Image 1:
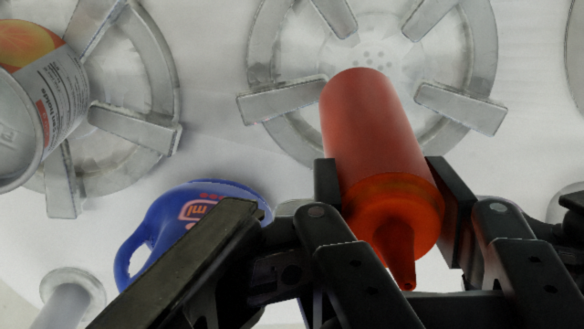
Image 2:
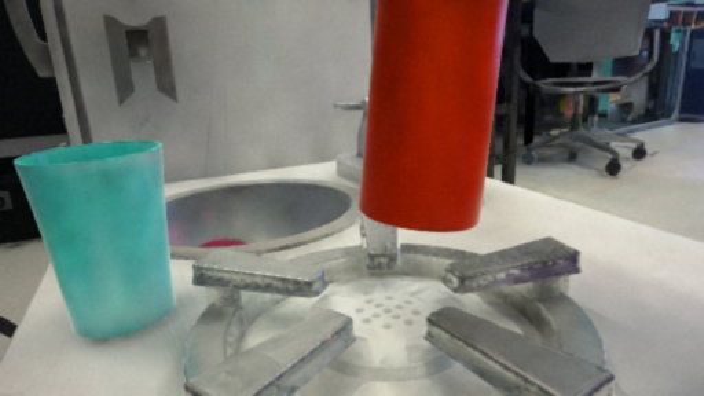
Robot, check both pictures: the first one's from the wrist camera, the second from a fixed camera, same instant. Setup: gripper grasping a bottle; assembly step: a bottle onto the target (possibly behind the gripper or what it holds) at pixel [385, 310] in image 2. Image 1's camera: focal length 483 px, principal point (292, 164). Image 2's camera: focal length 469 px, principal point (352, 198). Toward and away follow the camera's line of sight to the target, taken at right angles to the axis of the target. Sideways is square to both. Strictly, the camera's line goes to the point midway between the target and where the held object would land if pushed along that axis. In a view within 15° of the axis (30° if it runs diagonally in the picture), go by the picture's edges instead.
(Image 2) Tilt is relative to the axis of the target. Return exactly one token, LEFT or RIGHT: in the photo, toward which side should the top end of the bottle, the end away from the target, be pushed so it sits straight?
LEFT

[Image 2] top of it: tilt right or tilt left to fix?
left

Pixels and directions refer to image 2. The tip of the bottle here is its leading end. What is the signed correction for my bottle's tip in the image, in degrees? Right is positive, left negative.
7°

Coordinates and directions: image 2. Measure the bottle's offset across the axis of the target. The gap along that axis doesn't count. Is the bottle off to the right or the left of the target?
It's off to the right.

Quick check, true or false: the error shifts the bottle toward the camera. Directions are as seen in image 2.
True

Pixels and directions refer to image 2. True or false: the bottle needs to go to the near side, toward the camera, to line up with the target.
False

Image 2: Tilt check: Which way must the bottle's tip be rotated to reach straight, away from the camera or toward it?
The tip must be rotated 4° away from the camera.

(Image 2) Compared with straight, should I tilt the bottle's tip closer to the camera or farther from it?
Farther from the camera.

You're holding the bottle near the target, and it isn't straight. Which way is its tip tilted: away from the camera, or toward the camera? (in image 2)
toward
